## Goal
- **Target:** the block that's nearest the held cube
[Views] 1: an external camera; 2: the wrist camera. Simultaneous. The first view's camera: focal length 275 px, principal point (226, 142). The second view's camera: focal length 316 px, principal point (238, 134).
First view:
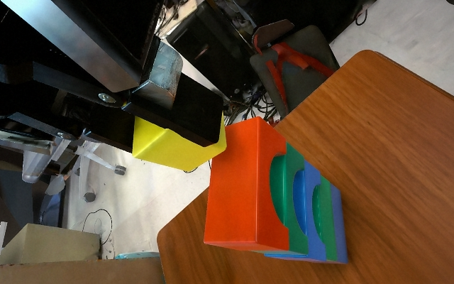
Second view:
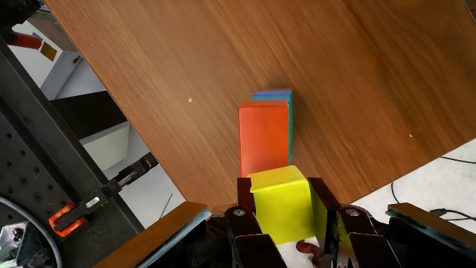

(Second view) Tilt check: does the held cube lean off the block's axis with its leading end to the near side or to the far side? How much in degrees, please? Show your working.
Leading end at (275, 193)
20 mm back along its center line: (280, 206)
If it were straight, that would be at (274, 210)
The difference has a component of 3.6 px to the near side
At about 1.85 px/mm, that's 3.6 / 1.85 = 1.9 mm
Its back end leans asin(1.9 / 20) = 5° that way, so its leading end points to the far side
=> 5° to the far side

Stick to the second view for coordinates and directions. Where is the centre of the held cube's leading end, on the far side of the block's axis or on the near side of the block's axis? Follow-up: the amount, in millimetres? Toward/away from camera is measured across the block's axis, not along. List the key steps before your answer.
The second view: leading end at (275, 193), block at (263, 156)
The first view: leading end at (205, 135), block at (231, 176)
Let g be the gap along the axis, d the offset away from the second view's camera, and s the offset to the right in the second view
s ≈ 8.8 mm
In the second view it looks 19.4 mm out along the axis: 0.29 g + 0.95 d - 0.08 s = 19.4
In the first view it looks 20.3 mm out along the axis: 0.66 g + 0.28 d + 0.7 s = 20.3
Solving: g = 14.3 mm, d = 16.8 mm
=> 16.8 mm to the far side

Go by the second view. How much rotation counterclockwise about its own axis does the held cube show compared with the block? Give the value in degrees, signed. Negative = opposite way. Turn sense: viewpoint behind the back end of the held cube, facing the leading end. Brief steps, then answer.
Across its leading end, its midline runs from (250, 198) to (300, 189)
Matched to the block, that would run from (249, 194) to (300, 192)
So it's rolled about 9° counterclockwise
=> 9

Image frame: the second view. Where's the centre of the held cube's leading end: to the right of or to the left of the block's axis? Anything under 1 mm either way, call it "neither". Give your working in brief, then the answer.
Leading end at (275, 193), block at (263, 156)
Gap along the axis ≈ 14.3 mm
Pushed straight on, it lands at (275, 184)
Its miss has a component of 14.8 px right
Scale that way ≈ 1.68 px/mm
Offset = 14.8 / 1.68 = 8.8 mm
=> right

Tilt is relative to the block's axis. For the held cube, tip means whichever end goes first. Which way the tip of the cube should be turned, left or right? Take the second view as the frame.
It should be turned to the right.
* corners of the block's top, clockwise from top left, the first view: (213, 129), (259, 114), (257, 243), (202, 244)
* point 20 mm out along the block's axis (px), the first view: (204, 163)
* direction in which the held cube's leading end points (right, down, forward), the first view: [0.73, 0.27, 0.63]
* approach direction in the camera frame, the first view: [0.60, 0.38, 0.70]
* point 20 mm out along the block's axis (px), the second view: (261, 166)
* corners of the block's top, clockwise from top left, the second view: (237, 106), (288, 105), (289, 203), (241, 202)
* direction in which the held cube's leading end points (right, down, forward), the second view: [-0.02, -0.14, 0.99]
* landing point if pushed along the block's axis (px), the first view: (223, 146)

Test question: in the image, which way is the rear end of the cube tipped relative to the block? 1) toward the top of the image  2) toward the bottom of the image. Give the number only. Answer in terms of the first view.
2

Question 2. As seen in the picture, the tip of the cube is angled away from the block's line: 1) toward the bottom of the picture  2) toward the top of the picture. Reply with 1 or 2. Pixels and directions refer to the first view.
2

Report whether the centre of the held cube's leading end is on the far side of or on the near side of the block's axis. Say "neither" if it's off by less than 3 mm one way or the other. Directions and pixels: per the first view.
far side

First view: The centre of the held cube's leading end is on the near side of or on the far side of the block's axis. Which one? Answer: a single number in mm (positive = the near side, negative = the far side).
-15.2
